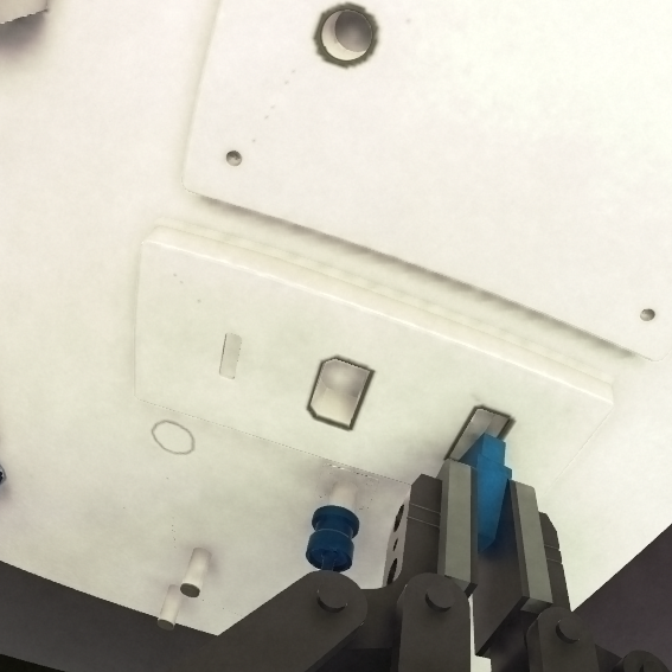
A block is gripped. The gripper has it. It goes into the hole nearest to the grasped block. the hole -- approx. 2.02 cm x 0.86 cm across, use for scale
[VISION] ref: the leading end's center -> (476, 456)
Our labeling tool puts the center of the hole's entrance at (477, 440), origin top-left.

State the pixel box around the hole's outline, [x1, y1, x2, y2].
[447, 408, 510, 469]
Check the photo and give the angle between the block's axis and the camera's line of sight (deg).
49
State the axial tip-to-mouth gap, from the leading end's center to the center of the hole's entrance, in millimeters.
3.5
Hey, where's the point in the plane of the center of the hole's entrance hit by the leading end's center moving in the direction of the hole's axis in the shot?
(477, 446)
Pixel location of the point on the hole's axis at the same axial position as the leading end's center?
(477, 450)
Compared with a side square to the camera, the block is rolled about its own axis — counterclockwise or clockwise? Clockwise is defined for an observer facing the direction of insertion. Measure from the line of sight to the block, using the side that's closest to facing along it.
Clockwise
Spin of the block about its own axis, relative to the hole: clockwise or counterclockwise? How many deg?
7° clockwise
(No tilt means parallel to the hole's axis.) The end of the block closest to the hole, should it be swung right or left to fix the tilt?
It should be swung left.
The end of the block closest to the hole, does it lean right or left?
It leans right.
